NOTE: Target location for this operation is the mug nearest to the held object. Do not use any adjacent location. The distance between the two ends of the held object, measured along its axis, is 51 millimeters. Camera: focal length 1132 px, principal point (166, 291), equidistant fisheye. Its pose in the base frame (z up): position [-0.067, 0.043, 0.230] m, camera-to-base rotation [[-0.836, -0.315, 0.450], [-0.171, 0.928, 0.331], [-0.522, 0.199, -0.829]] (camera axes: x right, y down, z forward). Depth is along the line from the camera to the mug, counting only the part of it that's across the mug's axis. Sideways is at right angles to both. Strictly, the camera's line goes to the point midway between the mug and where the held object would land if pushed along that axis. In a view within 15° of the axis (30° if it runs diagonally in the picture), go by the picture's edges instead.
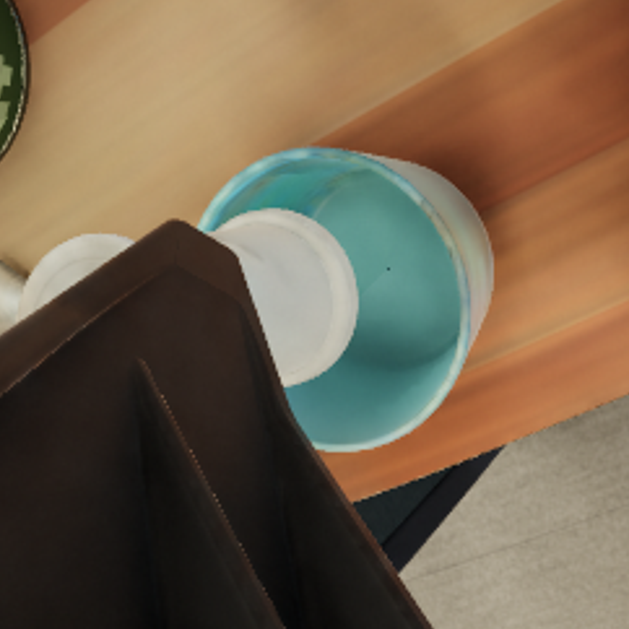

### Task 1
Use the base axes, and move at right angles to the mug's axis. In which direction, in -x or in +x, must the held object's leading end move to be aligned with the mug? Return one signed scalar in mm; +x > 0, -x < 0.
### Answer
+1.2
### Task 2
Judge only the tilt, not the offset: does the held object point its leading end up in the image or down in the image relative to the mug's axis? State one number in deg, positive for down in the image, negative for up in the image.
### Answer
+4
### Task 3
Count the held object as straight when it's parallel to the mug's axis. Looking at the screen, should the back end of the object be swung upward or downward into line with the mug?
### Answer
downward
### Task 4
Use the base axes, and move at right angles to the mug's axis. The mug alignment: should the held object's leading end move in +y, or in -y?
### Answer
+y
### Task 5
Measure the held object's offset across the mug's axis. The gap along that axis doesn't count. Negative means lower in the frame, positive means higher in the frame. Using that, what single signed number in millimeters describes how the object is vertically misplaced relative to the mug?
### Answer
+4.4 mm
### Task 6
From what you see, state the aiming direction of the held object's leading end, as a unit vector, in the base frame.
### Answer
[-0.04, 0.06, -1.00]
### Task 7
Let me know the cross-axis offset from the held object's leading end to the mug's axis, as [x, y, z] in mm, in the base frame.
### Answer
[1.2, 7.0, 0.0]
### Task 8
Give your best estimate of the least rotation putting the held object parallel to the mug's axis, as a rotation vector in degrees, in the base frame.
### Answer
[-3, -2, 0]
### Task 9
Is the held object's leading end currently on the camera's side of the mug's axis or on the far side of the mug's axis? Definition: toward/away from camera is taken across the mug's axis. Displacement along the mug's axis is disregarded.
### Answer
camera's side
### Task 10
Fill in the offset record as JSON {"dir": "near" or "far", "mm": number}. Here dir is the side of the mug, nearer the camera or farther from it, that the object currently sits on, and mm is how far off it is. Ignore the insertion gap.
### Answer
{"dir": "near", "mm": 5.6}
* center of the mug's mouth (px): (319, 304)
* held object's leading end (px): (279, 296)
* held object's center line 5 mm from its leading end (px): (265, 300)
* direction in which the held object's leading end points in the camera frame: [0.54, -0.13, 0.83]
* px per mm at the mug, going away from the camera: 4.7
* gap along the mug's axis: 22.8 mm
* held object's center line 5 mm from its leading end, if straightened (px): (266, 302)
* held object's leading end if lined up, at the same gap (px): (264, 332)
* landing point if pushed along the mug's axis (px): (332, 271)
